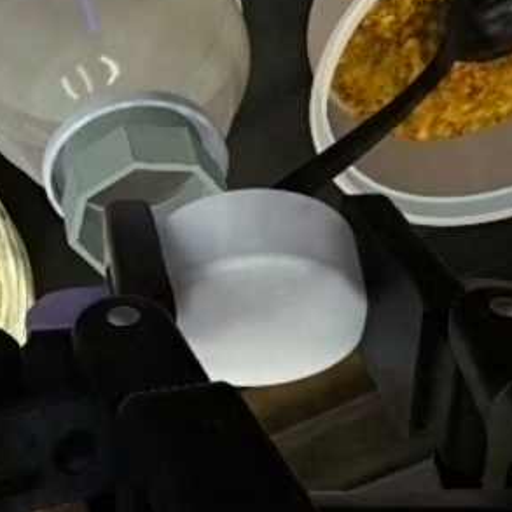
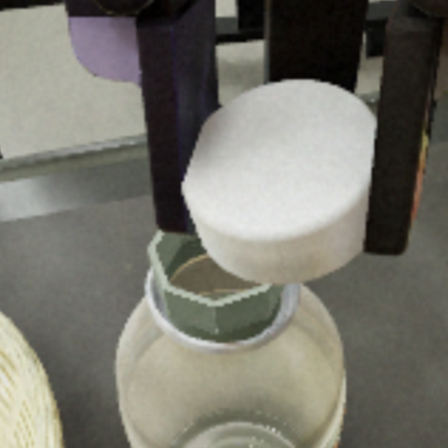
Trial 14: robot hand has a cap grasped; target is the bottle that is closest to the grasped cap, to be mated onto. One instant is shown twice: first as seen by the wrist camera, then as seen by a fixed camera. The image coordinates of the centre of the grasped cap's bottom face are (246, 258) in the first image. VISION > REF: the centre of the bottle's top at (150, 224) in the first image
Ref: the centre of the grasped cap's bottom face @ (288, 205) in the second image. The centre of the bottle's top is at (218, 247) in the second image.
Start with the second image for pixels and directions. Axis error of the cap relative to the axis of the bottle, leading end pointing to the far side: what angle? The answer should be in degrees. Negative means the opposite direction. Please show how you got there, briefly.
Leading end at (288, 205)
10 mm back along its center line: (280, 169)
If it were straight, that would be at (291, 165)
The difference has a component of 2.9 px to the near side
At about 4.35 px/mm, that's 2.9 / 4.35 = 0.7 mm
Its tail end leans asin(0.7 / 10) = 4° that way, so its leading end points to the far side
Answer: 4

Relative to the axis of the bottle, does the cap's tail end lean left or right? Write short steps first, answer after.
Leading end at (288, 205)
10 mm back along its center line: (280, 169)
If it were straight, that would be at (291, 165)
The difference has a component of 10.7 px left
At about 5.94 px/mm, that's 10.7 / 5.94 = 1.8 mm
Its tail end leans asin(1.8 / 10) = 10° that way, so its leading end points right
Answer: left

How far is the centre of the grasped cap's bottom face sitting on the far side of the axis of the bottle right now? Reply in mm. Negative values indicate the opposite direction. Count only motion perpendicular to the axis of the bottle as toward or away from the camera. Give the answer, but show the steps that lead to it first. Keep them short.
The second image: leading end at (288, 205), bottle at (218, 247)
The first image: leading end at (246, 258), bottle at (150, 224)
Let g be the gap along the axis, d the offset away from the second image's camera, and s the offset to the right in the second image
s ≈ 13.3 mm
In the second image it looks 6.6 mm out along the axis: 0.62 g + 0.78 d - 0.06 s = 6.6
In the first image it looks 9.6 mm out along the axis: 0.7 g - 0.71 d = 9.6
Solving: g = 12.9 mm, d = -0.8 mm
Answer: -0.8

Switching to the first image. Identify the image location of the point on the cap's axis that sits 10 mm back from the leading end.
(253, 309)

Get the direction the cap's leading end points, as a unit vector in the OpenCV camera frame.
[0.06, -0.72, 0.69]

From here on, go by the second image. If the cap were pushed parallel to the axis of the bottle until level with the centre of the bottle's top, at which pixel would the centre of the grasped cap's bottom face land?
(285, 249)

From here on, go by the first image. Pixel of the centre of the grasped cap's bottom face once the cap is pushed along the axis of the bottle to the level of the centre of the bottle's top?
(226, 206)
